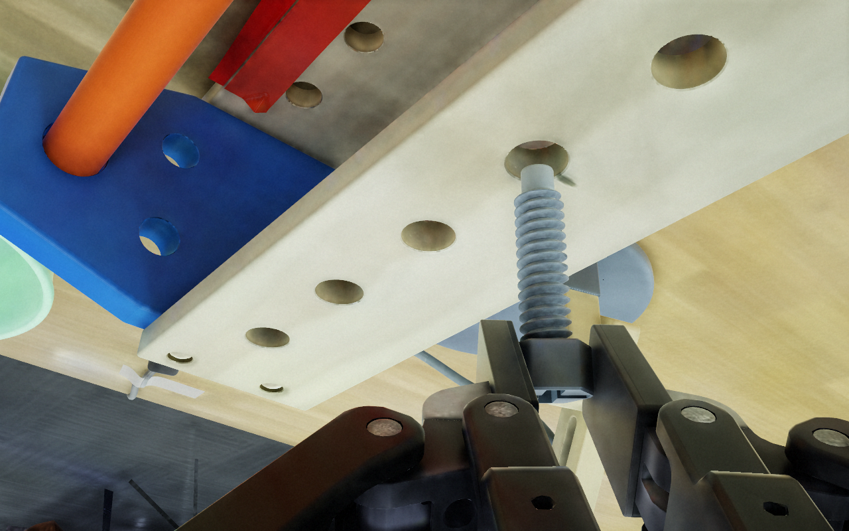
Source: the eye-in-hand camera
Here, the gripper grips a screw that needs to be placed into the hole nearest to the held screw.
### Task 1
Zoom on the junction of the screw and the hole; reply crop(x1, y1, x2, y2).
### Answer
crop(370, 90, 640, 360)
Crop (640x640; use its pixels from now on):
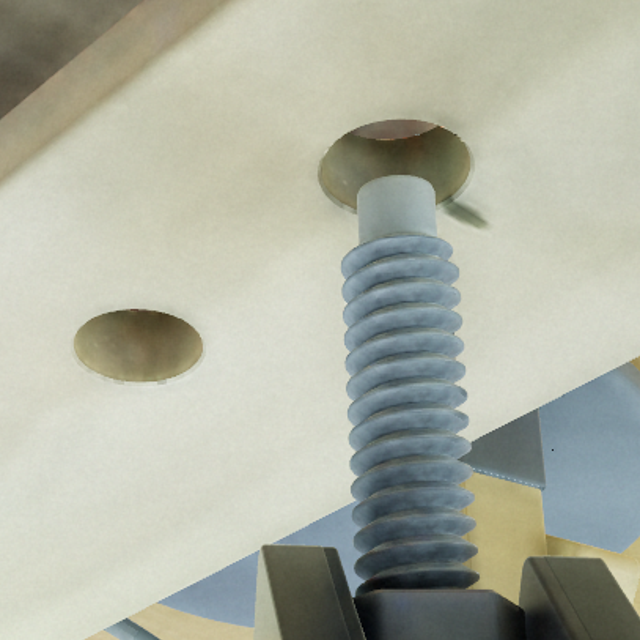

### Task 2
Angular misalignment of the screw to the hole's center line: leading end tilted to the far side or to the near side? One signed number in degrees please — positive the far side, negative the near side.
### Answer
-14

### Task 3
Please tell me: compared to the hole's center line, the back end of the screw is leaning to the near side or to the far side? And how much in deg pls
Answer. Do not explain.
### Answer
far side, 14°

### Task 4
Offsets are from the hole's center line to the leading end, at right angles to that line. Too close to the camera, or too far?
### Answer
Too close.

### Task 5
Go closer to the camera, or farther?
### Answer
Farther.
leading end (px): [395, 189]
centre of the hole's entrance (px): [395, 170]
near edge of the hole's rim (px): [392, 120]
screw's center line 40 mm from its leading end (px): [418, 600]
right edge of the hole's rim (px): [471, 165]
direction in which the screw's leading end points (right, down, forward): [-0.01, -0.95, 0.32]
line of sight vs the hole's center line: 50°
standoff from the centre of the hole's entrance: 3.7 mm
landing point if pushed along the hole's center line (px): [393, 159]
